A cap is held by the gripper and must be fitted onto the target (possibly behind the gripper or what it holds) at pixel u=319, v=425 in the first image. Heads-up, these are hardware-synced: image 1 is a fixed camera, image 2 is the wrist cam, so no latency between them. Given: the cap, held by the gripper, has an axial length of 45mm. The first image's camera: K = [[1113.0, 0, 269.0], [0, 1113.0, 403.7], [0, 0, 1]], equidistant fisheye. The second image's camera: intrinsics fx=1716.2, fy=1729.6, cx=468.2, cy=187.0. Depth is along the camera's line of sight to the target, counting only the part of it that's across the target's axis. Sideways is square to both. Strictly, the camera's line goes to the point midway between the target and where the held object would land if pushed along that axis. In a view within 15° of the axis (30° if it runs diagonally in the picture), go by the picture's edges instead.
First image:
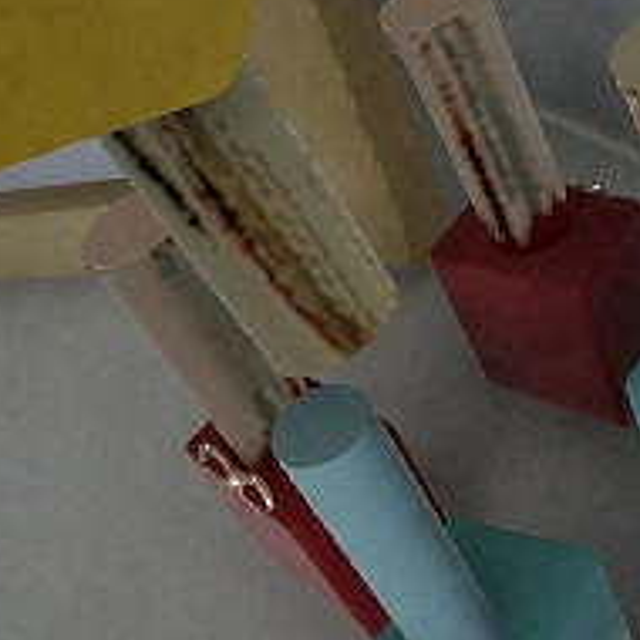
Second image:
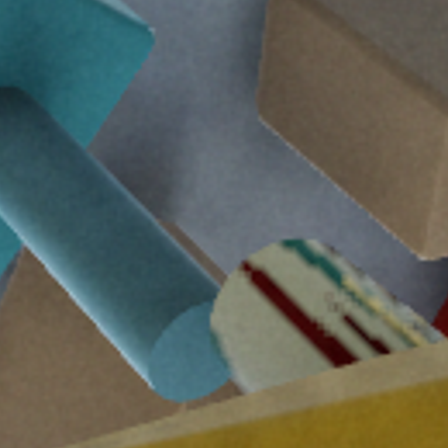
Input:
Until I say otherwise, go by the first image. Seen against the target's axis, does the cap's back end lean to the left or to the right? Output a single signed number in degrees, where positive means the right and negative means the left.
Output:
-4
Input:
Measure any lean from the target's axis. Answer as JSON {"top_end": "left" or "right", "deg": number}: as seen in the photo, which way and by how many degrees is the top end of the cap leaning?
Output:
{"top_end": "left", "deg": 4}
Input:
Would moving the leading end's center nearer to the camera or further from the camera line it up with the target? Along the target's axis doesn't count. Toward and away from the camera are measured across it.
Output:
nearer
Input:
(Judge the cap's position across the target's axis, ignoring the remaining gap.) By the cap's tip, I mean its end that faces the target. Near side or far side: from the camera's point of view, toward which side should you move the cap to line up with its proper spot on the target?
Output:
Near side
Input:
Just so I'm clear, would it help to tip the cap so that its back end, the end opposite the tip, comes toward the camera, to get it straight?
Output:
Yes
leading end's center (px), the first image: (334, 326)
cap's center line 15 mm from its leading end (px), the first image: (236, 188)
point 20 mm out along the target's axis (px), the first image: (207, 255)
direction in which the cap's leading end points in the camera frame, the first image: [0.54, 0.71, 0.46]
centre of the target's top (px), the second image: (201, 351)
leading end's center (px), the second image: (285, 315)
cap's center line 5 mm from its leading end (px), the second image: (314, 342)
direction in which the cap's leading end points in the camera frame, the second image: [-0.52, -0.34, 0.78]
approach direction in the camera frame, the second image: [-0.60, -0.48, 0.64]
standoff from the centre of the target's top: 5 mm
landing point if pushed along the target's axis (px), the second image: (250, 281)
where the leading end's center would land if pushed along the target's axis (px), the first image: (357, 366)
